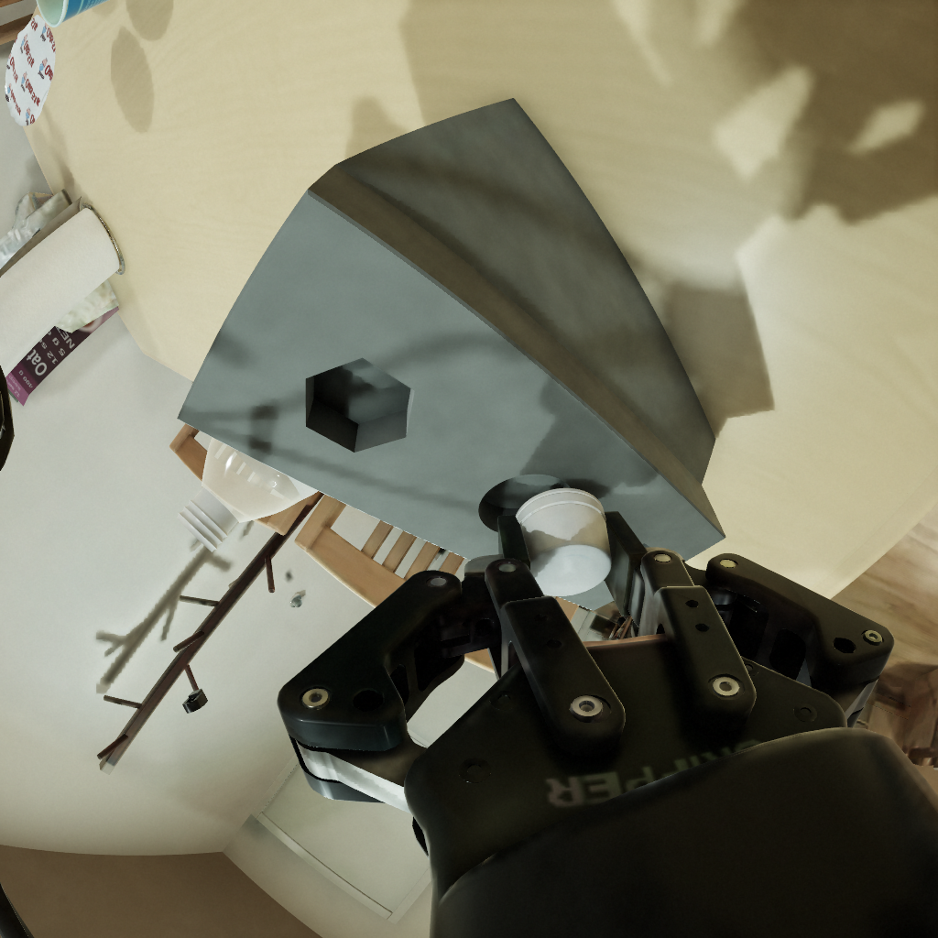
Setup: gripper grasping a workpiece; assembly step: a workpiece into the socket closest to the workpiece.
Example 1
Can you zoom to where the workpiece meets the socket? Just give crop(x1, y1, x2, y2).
crop(430, 390, 700, 660)
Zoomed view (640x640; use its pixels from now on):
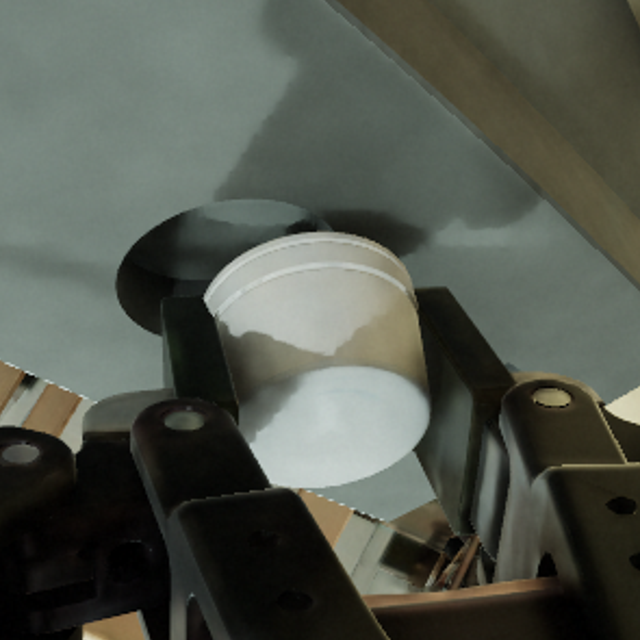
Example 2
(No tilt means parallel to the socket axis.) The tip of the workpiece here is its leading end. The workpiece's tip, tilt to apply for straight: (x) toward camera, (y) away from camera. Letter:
x
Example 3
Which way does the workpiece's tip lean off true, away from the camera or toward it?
Away
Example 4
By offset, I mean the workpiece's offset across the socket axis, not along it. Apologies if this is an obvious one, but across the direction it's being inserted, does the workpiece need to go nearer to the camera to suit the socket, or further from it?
further
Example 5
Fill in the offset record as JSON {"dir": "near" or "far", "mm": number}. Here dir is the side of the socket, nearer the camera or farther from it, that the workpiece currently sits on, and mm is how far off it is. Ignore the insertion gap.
{"dir": "near", "mm": 1}
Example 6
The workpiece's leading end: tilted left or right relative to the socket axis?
Right
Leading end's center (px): [306, 308]
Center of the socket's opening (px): [229, 277]
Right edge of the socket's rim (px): [341, 251]
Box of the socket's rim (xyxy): [115, 199, 341, 343]
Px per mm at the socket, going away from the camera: 3.8
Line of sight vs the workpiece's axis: 48.5°
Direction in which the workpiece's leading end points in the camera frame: [-0.01, -0.66, 0.75]
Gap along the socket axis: 10 mm
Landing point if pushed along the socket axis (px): [294, 258]
